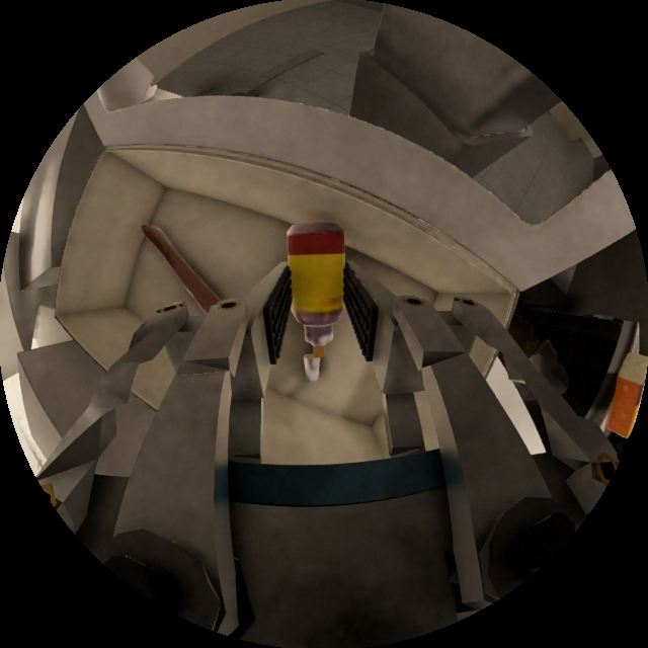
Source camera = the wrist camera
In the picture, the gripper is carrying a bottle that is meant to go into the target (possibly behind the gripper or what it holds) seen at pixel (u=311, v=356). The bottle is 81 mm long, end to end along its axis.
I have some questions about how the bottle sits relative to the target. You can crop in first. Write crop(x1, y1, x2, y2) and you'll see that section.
crop(280, 260, 390, 370)
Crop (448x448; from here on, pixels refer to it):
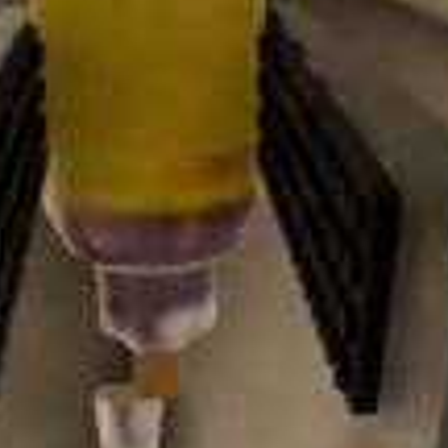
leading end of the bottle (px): (159, 388)
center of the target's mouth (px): (127, 394)
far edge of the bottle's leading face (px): (159, 378)
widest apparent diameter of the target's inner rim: 55 px
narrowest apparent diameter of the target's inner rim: 16 px
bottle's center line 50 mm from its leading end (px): (149, 69)
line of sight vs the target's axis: 73 degrees
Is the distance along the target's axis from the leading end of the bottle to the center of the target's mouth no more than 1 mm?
yes
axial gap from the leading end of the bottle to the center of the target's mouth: 0.8 mm
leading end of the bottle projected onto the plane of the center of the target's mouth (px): (159, 393)
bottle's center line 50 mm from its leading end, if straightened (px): (154, 67)
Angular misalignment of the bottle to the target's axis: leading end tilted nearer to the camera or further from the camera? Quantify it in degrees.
further, 10 degrees
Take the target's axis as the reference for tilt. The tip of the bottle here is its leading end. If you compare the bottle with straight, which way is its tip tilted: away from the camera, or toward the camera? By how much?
Away from the camera, 10 degrees
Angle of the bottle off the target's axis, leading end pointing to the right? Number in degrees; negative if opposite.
1
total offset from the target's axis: 5.1 mm
